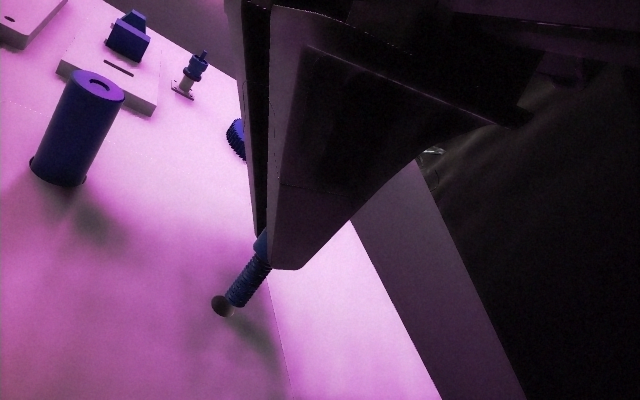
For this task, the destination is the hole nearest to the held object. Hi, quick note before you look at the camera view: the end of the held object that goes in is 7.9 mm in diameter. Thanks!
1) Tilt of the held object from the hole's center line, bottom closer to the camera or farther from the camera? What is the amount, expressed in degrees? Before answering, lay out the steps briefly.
If it were straight, the held object would be seen about 49° from end-on
It's seen about 62° from end-on
Its tail end leans 62 - 49 = 13° farther from the camera, so its bottom points closer to the camera
Answer: 13° closer
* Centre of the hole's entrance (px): (223, 306)
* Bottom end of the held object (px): (234, 300)
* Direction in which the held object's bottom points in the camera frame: [-0.59, 0.79, 0.15]
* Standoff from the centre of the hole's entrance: 5.1 mm
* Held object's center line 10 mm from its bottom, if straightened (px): (250, 281)
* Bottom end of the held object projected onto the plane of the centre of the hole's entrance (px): (226, 309)
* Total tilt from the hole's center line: 13°
